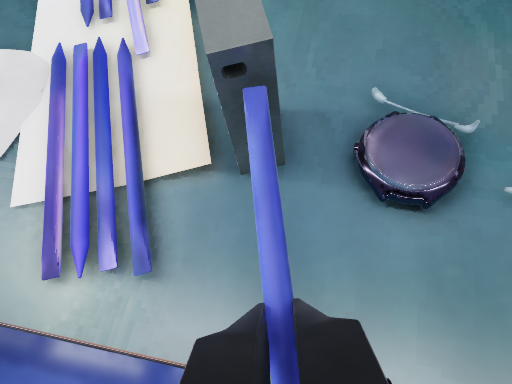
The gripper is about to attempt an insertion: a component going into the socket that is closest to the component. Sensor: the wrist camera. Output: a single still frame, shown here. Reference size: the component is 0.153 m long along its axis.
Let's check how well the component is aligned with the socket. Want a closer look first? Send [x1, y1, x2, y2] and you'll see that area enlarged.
[190, 50, 300, 160]
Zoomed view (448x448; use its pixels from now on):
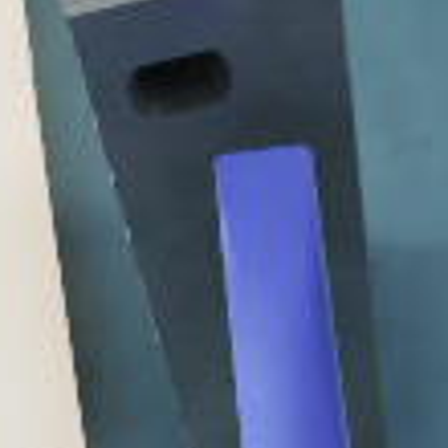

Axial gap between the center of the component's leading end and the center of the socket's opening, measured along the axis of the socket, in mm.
7 mm

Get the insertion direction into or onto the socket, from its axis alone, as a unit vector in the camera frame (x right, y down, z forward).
[-0.20, -0.85, 0.48]

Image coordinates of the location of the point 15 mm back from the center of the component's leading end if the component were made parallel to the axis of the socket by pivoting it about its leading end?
(298, 286)

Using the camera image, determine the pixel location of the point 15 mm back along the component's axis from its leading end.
(278, 294)

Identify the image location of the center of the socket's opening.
(180, 84)

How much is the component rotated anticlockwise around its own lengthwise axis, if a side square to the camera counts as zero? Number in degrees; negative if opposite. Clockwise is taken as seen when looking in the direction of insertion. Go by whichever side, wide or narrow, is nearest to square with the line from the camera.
0.5

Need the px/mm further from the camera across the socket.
8.5

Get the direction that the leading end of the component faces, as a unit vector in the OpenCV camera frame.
[-0.09, -0.89, 0.44]

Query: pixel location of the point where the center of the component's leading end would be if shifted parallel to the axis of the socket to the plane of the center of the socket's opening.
(245, 91)

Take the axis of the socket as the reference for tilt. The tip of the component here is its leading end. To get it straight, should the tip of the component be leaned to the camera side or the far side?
Lean it 1.9° to the far side.

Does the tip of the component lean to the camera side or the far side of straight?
It leans to the camera side, by 1.9°.

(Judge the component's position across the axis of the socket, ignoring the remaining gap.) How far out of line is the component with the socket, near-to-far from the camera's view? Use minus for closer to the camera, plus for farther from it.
+3 mm

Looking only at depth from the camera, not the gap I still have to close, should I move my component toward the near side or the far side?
Toward the near side.

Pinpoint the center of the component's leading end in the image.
(262, 152)
